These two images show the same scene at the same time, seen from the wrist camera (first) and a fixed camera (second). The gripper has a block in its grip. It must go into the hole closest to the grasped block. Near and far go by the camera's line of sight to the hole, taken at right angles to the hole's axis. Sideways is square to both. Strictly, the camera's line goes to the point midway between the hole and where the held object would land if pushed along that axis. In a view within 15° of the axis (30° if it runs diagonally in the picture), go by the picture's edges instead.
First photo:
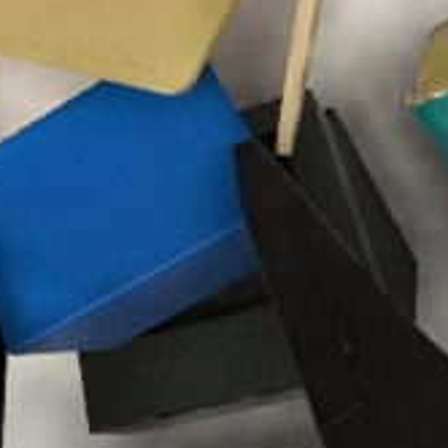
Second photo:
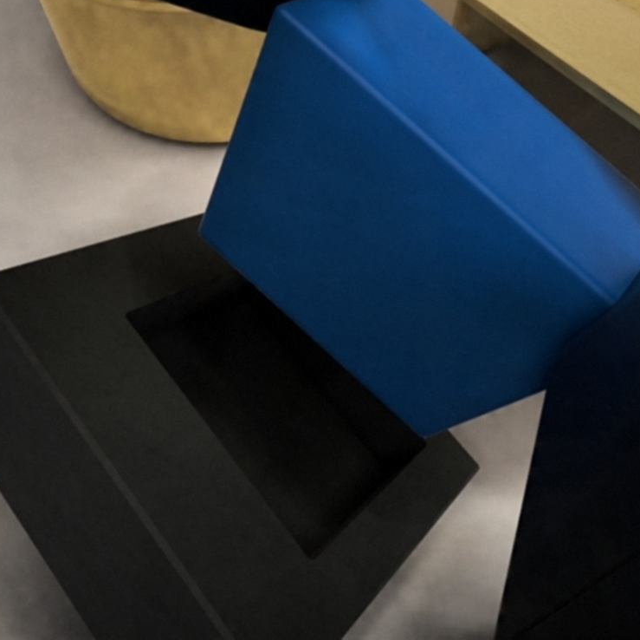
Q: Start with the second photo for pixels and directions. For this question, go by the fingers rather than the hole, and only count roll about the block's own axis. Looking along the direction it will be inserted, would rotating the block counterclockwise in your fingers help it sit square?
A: No
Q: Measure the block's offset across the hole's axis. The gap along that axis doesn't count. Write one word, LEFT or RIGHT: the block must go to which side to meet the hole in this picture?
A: RIGHT
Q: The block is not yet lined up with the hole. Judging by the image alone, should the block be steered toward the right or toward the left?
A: Toward the right
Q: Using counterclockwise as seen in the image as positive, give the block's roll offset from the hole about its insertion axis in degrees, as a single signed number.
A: 14
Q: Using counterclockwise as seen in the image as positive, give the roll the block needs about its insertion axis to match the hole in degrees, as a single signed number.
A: -14
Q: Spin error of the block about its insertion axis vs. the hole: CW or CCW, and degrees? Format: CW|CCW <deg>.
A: CCW 14
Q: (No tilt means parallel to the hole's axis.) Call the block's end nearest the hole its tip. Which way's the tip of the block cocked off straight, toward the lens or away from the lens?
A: Away
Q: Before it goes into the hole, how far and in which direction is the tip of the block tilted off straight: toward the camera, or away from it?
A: 2° away from the camera
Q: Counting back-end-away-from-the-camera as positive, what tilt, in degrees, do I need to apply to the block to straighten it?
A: 2 degrees
